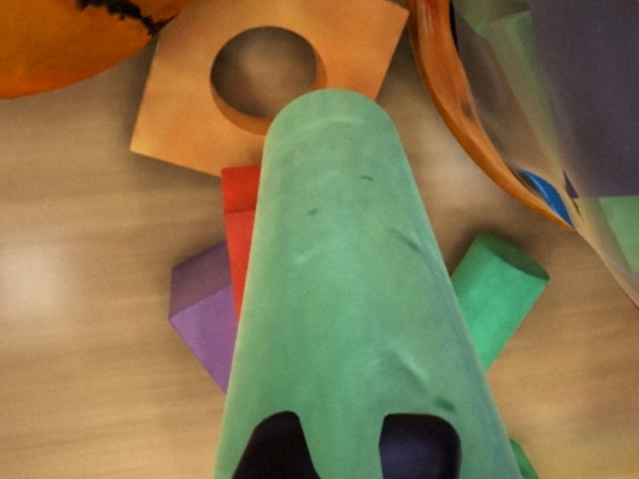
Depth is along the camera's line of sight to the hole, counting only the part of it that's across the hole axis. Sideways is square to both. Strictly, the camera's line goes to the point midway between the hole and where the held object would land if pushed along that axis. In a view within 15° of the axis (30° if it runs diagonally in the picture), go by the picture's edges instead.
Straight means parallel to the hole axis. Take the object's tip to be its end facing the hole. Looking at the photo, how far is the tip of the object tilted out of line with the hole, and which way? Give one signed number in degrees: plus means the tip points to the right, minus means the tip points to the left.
7.9°

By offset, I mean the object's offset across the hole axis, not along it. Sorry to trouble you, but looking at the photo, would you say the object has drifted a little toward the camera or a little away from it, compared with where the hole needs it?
away

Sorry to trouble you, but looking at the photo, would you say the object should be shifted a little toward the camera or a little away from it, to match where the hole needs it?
toward

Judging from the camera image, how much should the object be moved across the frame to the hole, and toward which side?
8 mm toward the left

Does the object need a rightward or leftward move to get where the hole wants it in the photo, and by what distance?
Leftward, 8 mm
